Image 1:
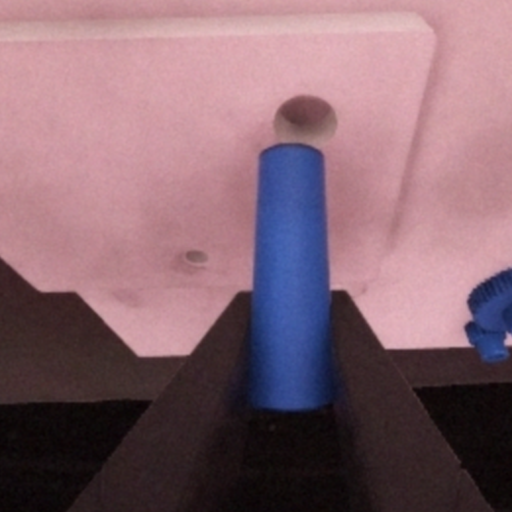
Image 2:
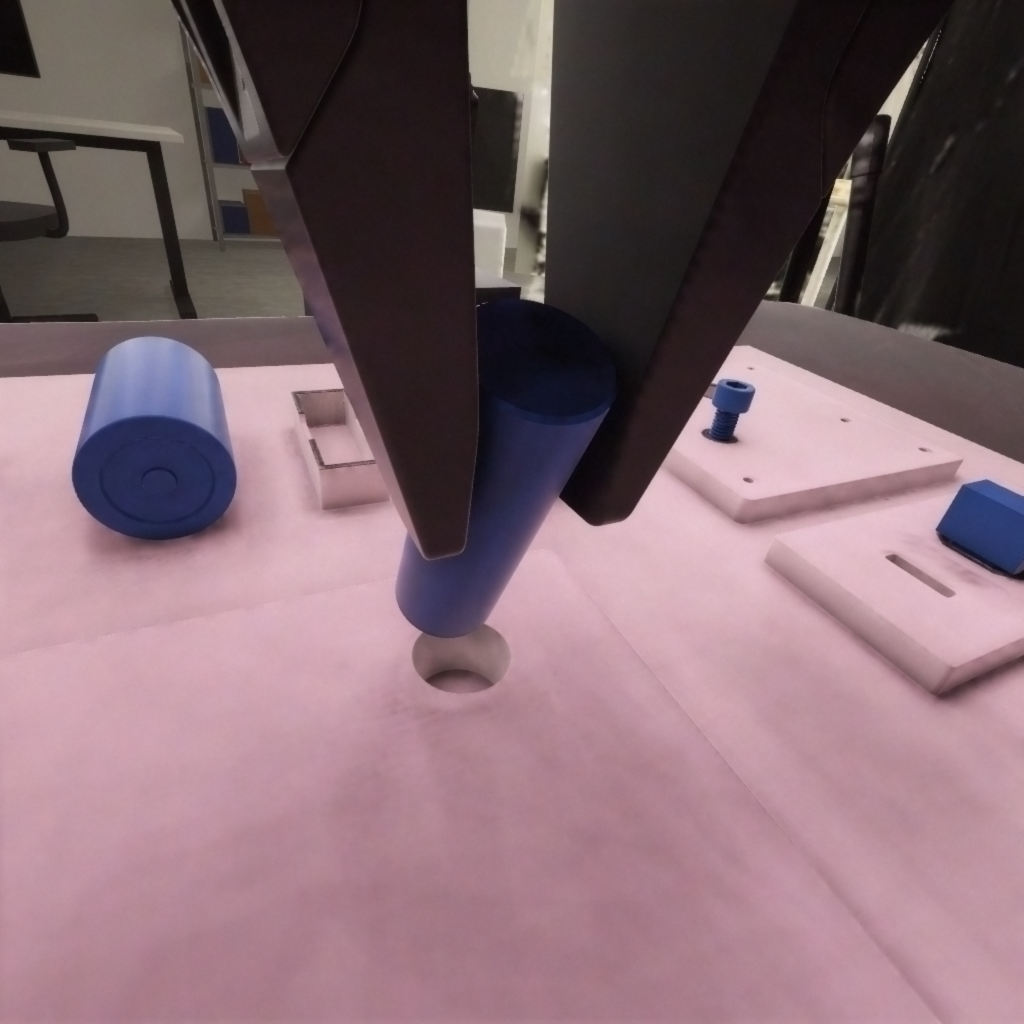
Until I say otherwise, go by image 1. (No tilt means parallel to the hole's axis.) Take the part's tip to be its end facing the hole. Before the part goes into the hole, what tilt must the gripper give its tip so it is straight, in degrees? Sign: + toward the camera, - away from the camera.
-25°
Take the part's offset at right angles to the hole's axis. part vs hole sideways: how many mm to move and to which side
4 mm, right
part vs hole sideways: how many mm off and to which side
4 mm, left
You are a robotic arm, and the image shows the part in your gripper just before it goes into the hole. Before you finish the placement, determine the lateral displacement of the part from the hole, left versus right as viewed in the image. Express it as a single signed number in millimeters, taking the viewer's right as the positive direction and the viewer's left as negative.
-4 mm
